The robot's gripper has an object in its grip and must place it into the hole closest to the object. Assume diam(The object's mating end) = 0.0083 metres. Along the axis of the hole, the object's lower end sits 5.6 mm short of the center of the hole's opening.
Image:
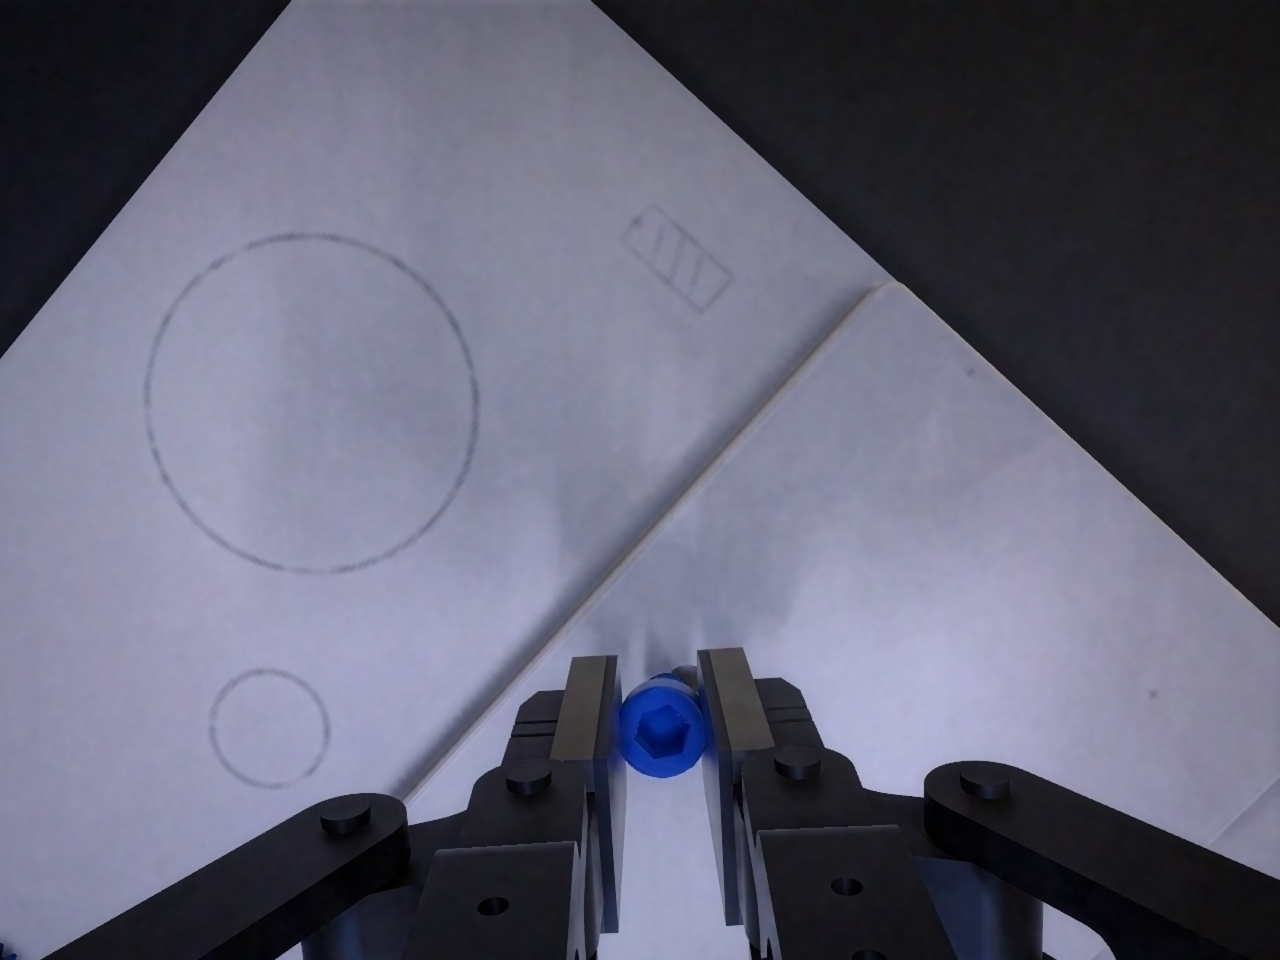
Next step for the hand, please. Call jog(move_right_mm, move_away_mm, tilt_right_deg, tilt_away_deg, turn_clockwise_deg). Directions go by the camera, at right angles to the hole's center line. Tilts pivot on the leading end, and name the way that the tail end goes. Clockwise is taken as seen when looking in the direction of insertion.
jog(3.6, 0.3, 0, 6, 0)
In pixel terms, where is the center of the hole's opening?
[688, 691]
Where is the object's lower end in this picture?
[666, 697]
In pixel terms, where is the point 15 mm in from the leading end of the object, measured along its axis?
[663, 715]
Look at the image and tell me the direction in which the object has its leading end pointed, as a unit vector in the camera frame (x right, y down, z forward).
[0.05, 0.03, 1.00]
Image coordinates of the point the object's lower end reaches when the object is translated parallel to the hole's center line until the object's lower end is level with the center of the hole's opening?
[667, 687]
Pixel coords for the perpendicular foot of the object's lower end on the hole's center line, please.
[688, 700]
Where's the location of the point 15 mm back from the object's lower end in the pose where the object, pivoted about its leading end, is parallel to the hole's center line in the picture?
[663, 726]
